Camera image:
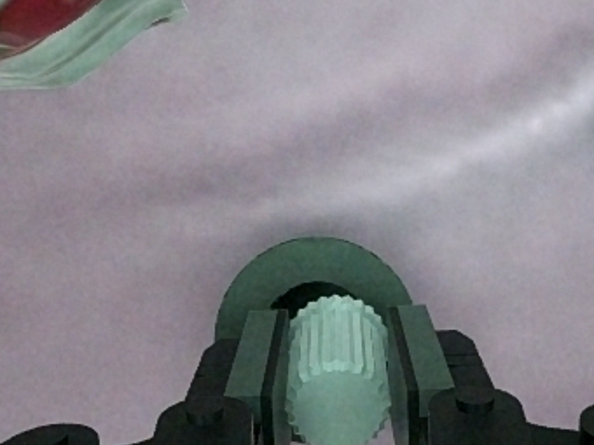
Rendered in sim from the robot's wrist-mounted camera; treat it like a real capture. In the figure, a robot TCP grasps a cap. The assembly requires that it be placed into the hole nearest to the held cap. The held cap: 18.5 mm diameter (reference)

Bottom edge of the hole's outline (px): [316, 398]

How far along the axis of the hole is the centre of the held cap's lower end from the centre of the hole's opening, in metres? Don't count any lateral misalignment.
Can't tell exactly from nearly end-on: probably 0.0000 to 0.0160 m. A look from the side would help.
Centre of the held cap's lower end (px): [336, 341]
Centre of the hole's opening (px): [317, 339]
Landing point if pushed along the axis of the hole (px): [336, 339]

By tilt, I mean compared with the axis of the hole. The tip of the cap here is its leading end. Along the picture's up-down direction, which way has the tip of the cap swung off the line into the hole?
Upward

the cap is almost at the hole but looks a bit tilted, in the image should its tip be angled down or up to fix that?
its tip should be angled down.
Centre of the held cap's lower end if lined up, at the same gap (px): [316, 341]
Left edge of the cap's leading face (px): [285, 341]
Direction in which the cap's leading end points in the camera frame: [-0.02, -0.28, 0.96]
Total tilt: 23 deg
